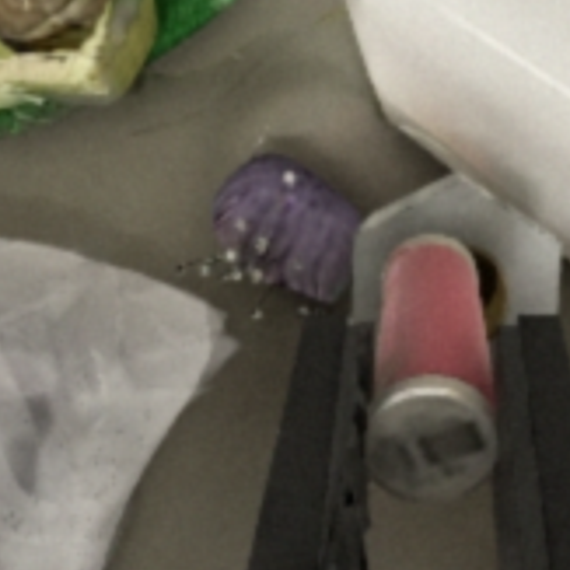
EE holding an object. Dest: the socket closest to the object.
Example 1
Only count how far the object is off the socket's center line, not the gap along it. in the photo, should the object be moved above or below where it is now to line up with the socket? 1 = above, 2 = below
2
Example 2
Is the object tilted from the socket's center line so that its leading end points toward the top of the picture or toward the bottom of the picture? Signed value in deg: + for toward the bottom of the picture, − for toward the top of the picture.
-15
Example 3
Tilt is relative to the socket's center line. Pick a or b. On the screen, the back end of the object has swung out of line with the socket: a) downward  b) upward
a
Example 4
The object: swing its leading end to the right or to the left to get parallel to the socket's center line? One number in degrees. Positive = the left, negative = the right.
-1
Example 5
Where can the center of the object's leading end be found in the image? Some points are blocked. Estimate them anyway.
x=429, y=277
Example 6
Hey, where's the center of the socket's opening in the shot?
x=455, y=298
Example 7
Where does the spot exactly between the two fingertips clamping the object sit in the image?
x=432, y=378
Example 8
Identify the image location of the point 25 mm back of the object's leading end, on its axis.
x=430, y=336
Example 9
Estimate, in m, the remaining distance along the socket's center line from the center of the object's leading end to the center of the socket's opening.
Unclear when looking along the axis: probably 0.0000 to 0.0160 m. A look from the side would settle it.
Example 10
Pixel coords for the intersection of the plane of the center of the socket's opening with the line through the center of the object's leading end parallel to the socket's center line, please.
x=429, y=274
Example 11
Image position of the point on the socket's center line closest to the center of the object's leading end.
x=456, y=301
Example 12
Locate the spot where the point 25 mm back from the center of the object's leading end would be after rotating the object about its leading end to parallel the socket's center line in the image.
x=428, y=303
